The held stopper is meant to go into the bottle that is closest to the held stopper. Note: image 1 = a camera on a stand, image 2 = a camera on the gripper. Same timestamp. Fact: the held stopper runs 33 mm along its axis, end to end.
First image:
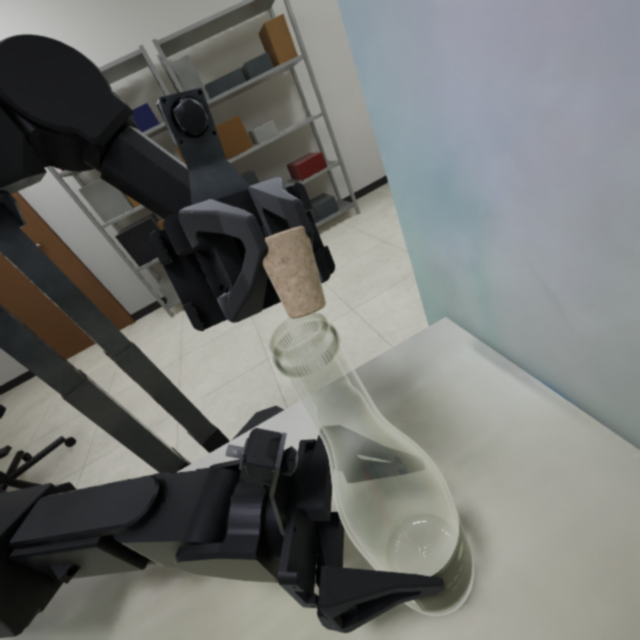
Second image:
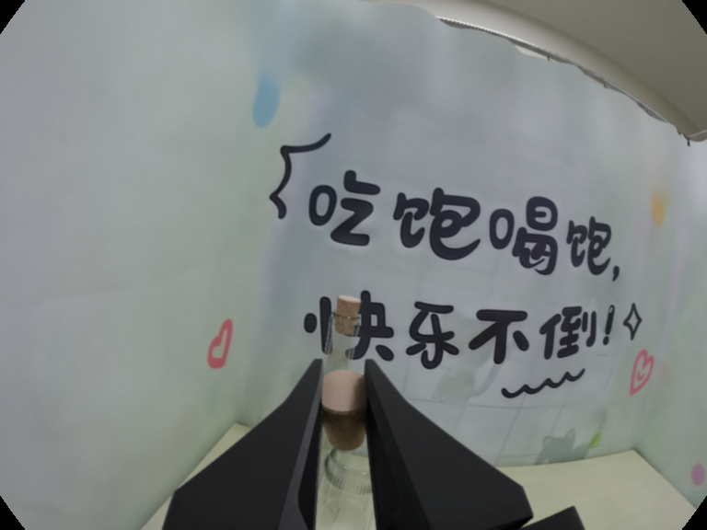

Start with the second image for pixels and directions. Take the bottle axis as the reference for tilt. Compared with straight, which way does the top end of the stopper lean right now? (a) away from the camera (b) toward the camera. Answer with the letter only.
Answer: b
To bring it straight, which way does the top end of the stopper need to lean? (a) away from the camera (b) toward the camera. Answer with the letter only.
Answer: a
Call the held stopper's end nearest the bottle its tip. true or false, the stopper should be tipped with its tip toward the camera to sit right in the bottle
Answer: true
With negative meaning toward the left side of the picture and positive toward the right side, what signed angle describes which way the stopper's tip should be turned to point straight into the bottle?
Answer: -7.3°
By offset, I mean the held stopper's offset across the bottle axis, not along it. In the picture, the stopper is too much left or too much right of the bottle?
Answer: Too much left
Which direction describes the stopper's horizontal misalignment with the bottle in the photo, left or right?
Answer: Left
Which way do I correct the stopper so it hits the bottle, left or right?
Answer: right
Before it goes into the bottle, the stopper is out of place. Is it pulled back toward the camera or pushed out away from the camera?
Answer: Pushed out
